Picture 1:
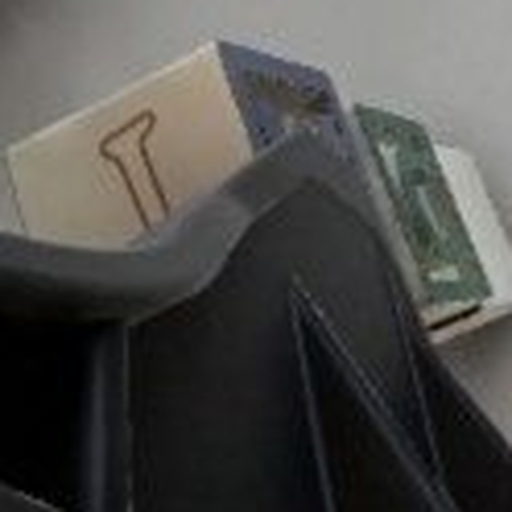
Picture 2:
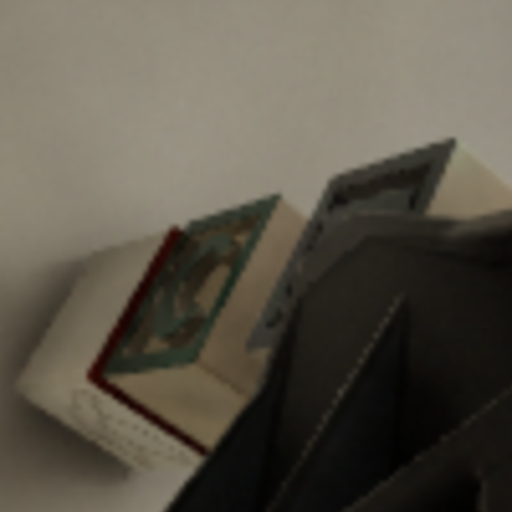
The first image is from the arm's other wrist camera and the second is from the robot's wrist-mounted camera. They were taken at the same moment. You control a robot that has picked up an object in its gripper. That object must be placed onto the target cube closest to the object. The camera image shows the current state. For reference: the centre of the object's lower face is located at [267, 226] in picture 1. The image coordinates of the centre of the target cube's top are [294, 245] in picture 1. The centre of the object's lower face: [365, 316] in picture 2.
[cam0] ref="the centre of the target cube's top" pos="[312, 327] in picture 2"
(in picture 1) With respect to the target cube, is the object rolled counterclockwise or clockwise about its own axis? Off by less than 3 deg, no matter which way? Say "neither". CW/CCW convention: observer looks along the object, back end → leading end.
neither
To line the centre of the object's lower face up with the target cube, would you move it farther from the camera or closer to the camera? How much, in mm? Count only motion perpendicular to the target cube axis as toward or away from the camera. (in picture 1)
0.8 mm farther
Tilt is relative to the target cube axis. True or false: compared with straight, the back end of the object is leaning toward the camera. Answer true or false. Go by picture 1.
false
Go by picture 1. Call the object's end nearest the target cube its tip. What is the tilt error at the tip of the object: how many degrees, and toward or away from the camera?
2° toward the camera
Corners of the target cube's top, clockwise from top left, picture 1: [168, 189], [353, 99], [434, 304], [236, 384]
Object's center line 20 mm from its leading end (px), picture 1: [185, 223]
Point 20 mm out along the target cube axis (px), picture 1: [226, 243]
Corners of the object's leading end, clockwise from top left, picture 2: [330, 176], [470, 287], [401, 465], [241, 351]
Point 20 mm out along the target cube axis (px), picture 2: [391, 314]
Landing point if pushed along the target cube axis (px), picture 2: [325, 323]
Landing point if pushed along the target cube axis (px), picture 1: [300, 228]
